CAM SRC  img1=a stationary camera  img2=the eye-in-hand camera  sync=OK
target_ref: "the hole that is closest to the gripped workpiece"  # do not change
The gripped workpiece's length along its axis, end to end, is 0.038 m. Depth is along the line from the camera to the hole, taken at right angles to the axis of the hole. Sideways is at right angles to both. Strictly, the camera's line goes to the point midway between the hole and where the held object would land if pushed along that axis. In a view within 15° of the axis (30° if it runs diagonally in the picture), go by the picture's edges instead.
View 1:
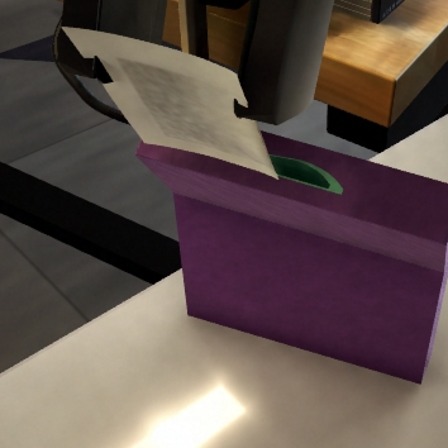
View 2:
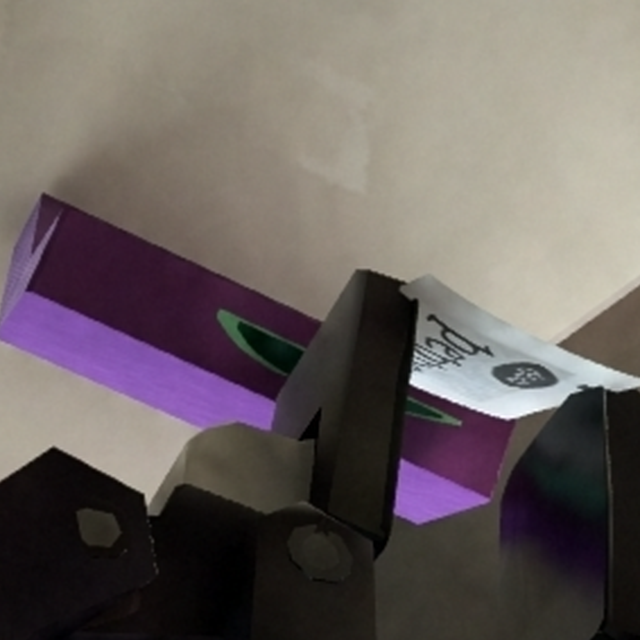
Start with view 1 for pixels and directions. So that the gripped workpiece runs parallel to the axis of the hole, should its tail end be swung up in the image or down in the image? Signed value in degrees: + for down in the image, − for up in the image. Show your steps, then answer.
Leading end at [212, 159]
30 mm back along its center line: [165, 75]
If it were straight, that would be at [159, 89]
The difference has a component of 14.7 px up in the image
At about 6.19 px/mm, that's 14.7 / 6.19 = 2.4 mm
Its tail end leans asin(2.4 / 30) = 5° that way, so its leading end points down in the image
Answer: +5

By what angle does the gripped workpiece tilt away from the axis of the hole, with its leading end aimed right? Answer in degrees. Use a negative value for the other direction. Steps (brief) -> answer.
Leading end at [212, 159]
30 mm back along its center line: [165, 75]
If it were straight, that would be at [159, 89]
The difference has a component of 4.7 px right
At about 6.62 px/mm, that's 4.7 / 6.62 = 0.7 mm
Its tail end leans asin(0.7 / 30) = 1° that way, so its leading end points left
Answer: -1

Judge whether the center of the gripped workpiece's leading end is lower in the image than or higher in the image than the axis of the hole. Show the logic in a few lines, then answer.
Leading end at [212, 159], hole at [261, 159]
Gap along the axis ≈ 2.6 mm
Pushed straight in, it lands at [215, 164]
Its miss has a component of 3.6 px down in the image
Scale that way ≈ 5.04 px/mm
Offset = 3.6 / 5.04 = 0.7 mm
Answer: Lower
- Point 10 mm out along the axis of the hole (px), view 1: [249, 140]
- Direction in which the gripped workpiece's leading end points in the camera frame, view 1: [0.02, 0.32, 0.95]
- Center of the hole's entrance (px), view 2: [338, 381]
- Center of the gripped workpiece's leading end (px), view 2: [411, 380]
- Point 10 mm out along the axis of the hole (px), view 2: [367, 365]
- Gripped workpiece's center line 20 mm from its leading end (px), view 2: [474, 358]
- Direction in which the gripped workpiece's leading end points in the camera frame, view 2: [-0.38, 0.16, 0.91]
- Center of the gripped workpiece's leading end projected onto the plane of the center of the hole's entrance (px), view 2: [403, 384]
